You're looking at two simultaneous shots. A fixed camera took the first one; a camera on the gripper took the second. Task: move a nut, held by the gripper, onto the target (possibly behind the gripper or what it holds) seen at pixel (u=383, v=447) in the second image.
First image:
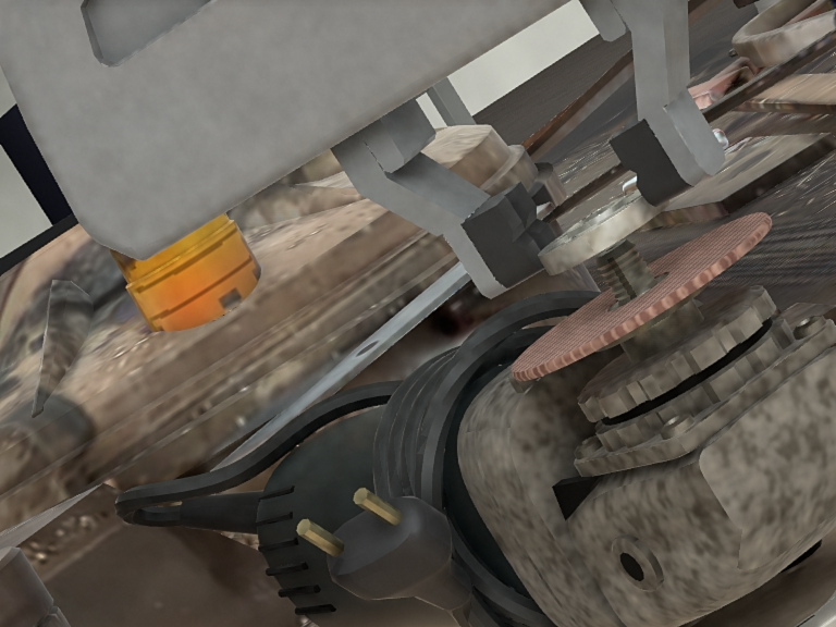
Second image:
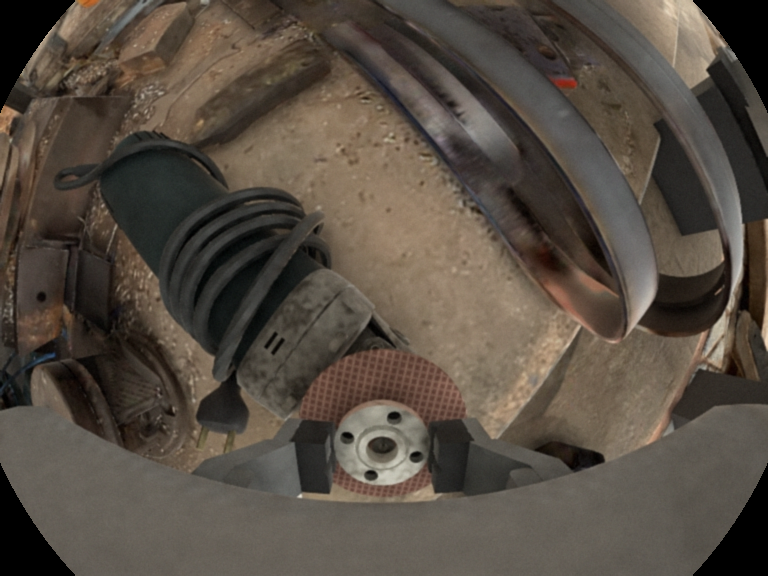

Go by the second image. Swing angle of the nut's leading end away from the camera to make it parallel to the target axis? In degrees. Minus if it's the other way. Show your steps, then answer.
If it were straight, the nut would be seen about 29° from end-on
It's seen about 29° from end-on
Its tail end leans 29 - 29 = 0°
So: 0
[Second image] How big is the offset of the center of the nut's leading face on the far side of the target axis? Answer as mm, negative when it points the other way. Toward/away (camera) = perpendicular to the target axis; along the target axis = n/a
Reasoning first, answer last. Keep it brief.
The second image: leading end at x=382, y=441, target at x=383, y=447
The first image: leading end at x=609, y=238, target at x=610, y=248
Let g be the gap along the axis, d the offset away from the second image's camera, and s the offset to the right in the second image
s ≈ -0.4 mm
In the second image it looks -2.0 mm out along the axis: 0.5 g + 0.86 d = -2.0
In the first image it looks 1.9 mm out along the axis: 0.99 g - 0.1 d - 0.04 s = 1.9
Solving: g = 1.6 mm, d = -3.2 mm
So: -3.2
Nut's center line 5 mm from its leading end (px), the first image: x=597, y=218
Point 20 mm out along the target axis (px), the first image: x=561, y=168
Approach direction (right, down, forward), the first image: [0.53, 0.84, 0.09]
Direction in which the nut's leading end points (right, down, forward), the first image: [0.53, 0.85, 0.08]
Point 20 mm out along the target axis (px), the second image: x=383, y=481
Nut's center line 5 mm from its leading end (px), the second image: x=382, y=448
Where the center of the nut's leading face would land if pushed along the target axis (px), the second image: x=382, y=438
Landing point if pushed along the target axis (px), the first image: x=613, y=244
